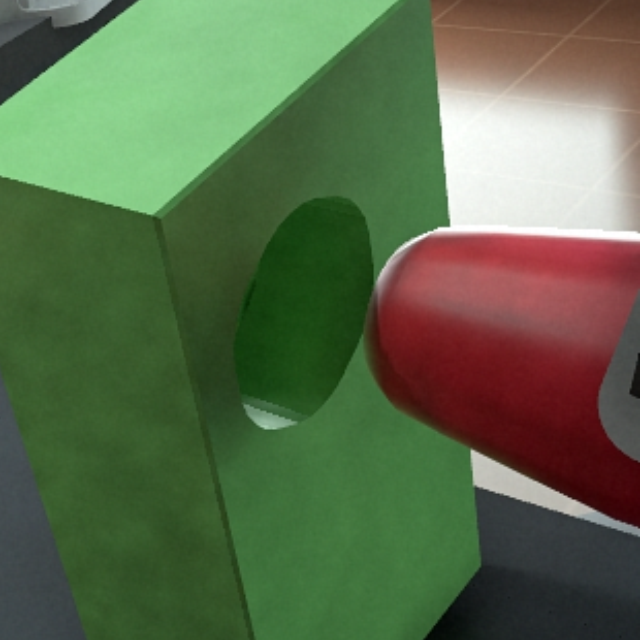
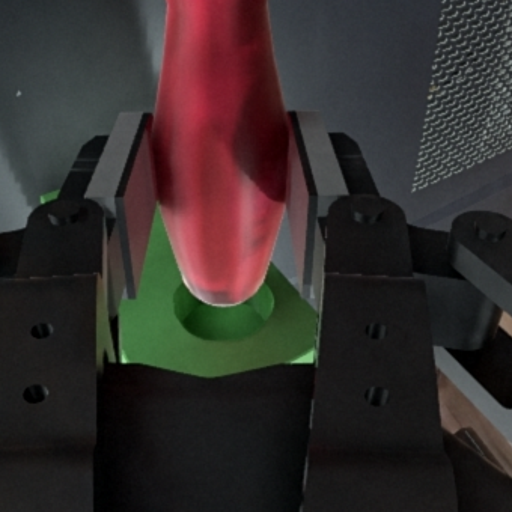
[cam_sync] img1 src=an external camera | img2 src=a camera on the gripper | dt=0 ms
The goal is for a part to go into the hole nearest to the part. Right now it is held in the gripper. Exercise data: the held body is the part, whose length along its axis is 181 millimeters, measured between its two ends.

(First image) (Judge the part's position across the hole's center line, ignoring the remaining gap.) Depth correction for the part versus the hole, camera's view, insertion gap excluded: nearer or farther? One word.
farther

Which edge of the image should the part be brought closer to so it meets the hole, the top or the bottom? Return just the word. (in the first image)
bottom

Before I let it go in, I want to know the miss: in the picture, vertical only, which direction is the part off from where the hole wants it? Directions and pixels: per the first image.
Up

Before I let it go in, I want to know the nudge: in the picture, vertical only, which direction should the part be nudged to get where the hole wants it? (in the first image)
Down
